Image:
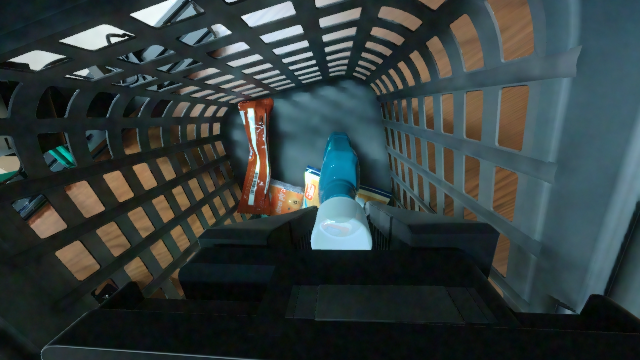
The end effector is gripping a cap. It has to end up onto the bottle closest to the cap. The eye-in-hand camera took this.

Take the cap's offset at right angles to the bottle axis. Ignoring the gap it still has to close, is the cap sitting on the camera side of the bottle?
Yes
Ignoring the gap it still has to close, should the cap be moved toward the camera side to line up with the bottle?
No
